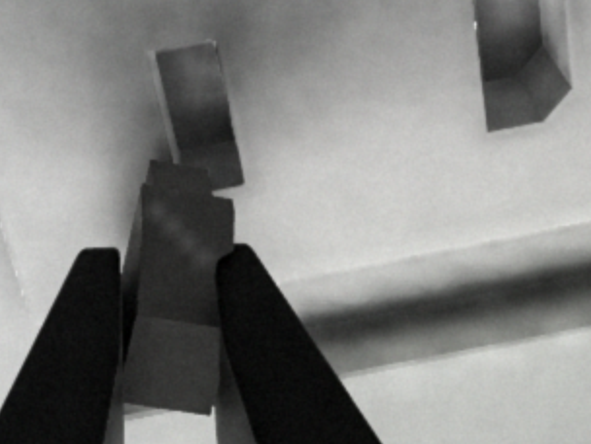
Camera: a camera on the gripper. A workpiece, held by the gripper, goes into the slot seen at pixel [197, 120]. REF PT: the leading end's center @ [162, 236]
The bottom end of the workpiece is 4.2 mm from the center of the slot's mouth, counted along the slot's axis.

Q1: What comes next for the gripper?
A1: Swing the workpiece's back end 8° further from the camera, pivoting on its leading end. Roll it 24° anticlockwise, as seen from its back end. Shift the workpiece 5.1 mm to the right and 12.4 mm nearer to the camera. Then push it straight in.
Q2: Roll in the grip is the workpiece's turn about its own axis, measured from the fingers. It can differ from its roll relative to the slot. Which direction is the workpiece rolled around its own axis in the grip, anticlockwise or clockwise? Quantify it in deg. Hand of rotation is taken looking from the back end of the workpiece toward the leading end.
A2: 13° clockwise
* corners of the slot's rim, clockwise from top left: [146, 52], [214, 38], [245, 184], [181, 197]
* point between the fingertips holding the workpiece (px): [154, 278]
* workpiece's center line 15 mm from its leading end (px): [169, 306]
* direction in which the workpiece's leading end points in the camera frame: [-0.05, -0.30, 0.95]
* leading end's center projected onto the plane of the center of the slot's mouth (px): [161, 215]
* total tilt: 8°
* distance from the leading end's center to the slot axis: 13.5 mm
